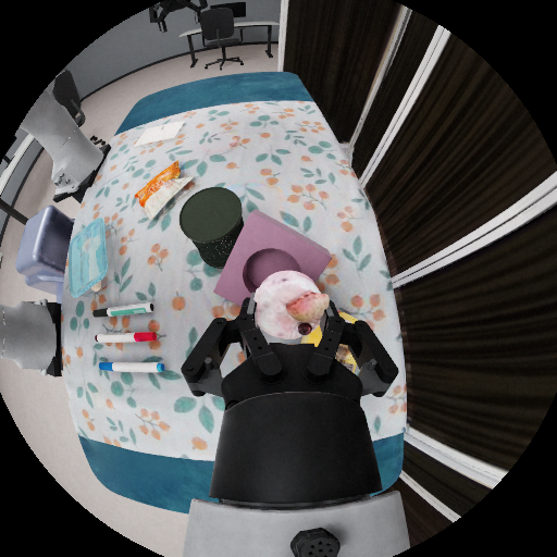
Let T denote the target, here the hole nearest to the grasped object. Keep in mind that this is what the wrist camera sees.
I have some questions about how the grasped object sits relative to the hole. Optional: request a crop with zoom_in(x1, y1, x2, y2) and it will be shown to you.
zoom_in(210, 220, 380, 390)
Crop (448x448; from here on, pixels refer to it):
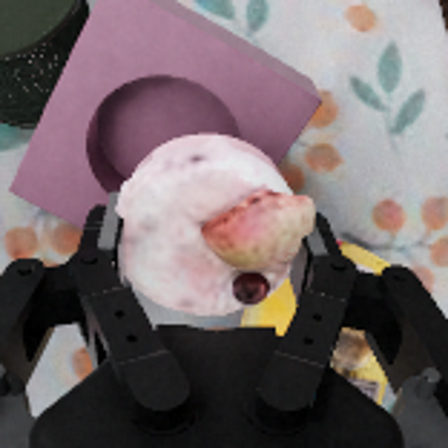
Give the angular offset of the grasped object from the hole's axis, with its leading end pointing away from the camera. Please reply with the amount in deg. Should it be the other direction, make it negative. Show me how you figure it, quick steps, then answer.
If it were straight, the grasped object would be seen about 31° from end-on
It's seen about 33° from end-on
Its tail end leans 33 - 31 = 2° away from the camera, so its leading end points toward the camera
Final answer: -2
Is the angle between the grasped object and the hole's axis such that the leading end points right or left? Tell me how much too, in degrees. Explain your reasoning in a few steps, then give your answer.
Leading end at (207, 204)
30 mm back along its center line: (206, 253)
If it were straight, that would be at (205, 250)
The difference has a component of 1.4 px right
At about 2.97 px/mm, that's 1.4 / 2.97 = 0.5 mm
Its tail end leans asin(0.5 / 30) = 1° that way, so its leading end points left
Final answer: left, 1°
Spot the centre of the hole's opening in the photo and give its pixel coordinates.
(163, 151)
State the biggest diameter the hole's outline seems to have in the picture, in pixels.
157 px
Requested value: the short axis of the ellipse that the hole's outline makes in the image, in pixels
141 px
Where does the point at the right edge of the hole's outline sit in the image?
(241, 160)
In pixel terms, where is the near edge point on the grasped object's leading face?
(218, 132)
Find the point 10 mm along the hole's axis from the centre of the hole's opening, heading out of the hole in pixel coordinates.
(161, 161)
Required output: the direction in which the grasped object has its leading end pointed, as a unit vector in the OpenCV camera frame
[0.05, -0.47, 0.88]
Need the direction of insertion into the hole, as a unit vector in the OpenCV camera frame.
[0.06, -0.43, 0.90]
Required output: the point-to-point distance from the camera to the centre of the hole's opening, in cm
23.9 cm
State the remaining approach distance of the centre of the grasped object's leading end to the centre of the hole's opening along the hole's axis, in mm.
Can't tell exactly at this size: probably 24 to 49 mm. A closer look would settle it.
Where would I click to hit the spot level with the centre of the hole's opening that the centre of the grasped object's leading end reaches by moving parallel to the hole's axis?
(208, 164)
